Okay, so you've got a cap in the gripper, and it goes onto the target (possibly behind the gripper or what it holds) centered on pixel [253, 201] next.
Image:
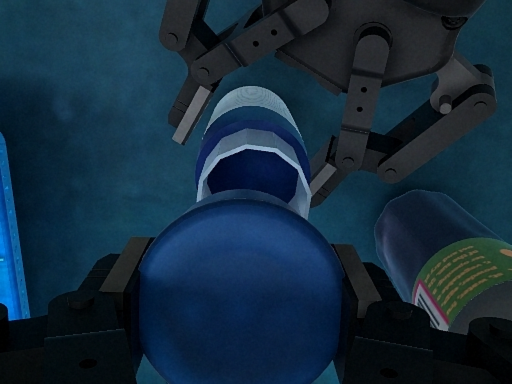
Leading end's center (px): (241, 266)
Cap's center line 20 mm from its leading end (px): (241, 287)
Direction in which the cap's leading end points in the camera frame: [-0.02, -0.13, 0.99]
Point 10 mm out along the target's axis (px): (253, 210)
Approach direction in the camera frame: [-0.01, -0.26, 0.97]
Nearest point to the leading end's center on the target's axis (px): (254, 234)
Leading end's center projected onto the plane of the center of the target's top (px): (242, 229)
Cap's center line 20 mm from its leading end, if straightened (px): (240, 297)
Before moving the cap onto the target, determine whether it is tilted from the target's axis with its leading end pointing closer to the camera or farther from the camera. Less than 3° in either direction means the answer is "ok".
Farther
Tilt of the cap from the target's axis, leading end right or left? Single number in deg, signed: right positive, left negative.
0
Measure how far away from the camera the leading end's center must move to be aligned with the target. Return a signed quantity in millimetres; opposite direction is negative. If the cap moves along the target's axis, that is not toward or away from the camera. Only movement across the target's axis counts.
-10
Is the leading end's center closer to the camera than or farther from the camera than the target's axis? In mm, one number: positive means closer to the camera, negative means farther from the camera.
-10
